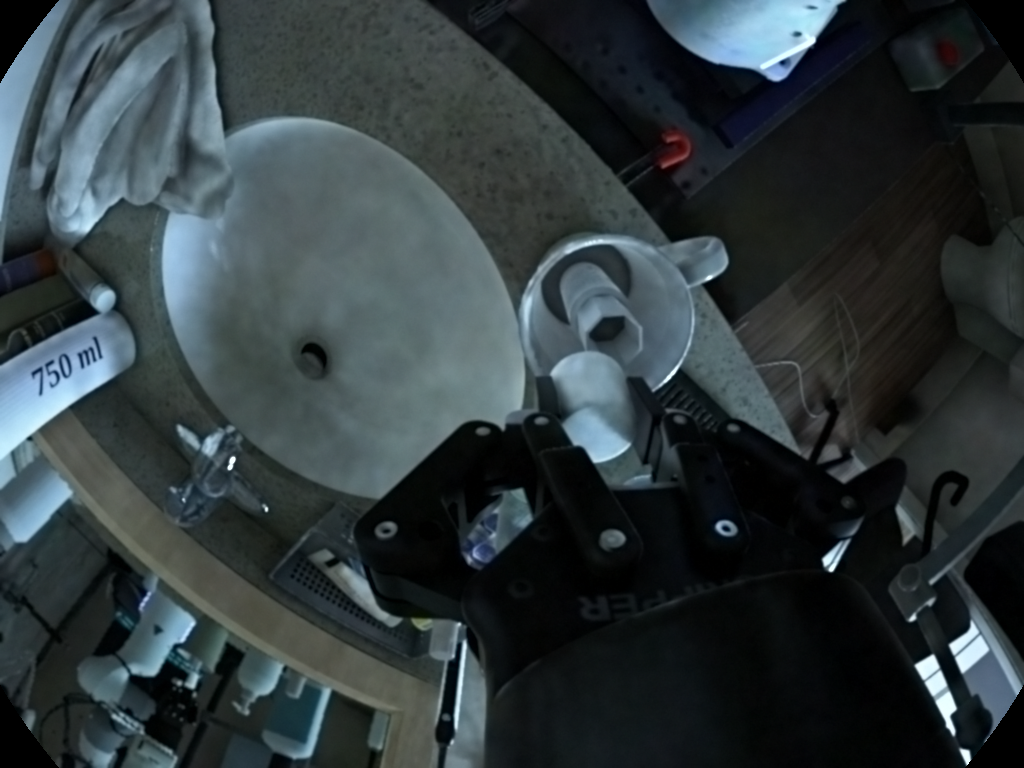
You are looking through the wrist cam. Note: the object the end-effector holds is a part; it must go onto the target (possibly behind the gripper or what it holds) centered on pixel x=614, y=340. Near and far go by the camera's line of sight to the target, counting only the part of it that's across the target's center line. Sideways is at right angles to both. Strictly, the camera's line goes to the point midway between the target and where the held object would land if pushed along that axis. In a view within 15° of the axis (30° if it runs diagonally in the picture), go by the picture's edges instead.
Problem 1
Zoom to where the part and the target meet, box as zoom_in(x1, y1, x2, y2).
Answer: zoom_in(480, 240, 680, 440)
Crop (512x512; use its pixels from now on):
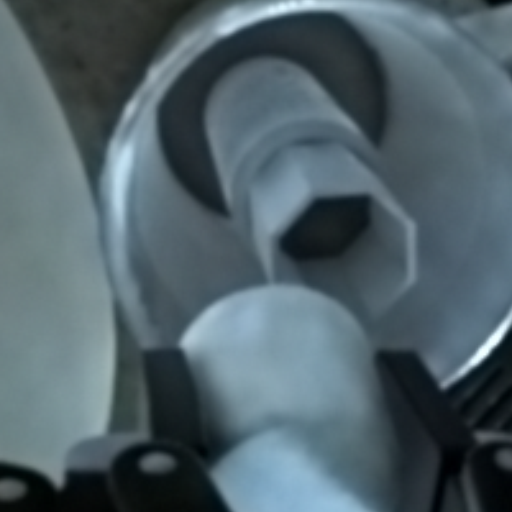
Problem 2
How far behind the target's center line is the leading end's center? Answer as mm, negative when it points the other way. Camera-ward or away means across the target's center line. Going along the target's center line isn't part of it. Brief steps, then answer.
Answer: Leading end at [270, 364], target at [344, 258]
Gap along the axis ≈ 14.6 mm
Pushed straight on, it lands at [260, 330]
Its miss has a component of 34.7 px away from the viewer
Scale that way ≈ 4.97 px/mm
Offset = 34.7 / 4.97 = 7.0 mm
=> 7.0
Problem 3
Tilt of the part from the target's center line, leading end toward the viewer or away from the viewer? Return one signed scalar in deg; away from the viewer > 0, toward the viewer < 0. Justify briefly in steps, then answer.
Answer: Leading end at [270, 364]
30 mm back along its center line: [295, 480]
If it were straight, that would be at [295, 453]
The difference has a component of 26.0 px away from the viewer
At about 5.61 px/mm, that's 26.0 / 5.61 = 4.6 mm
Its tail end leans asin(4.6 / 30) = 9° that way, so its leading end points toward the viewer
=> -9
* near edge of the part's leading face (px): [234, 288]
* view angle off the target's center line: 23°
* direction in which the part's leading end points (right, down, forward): [0.02, -0.58, 0.81]
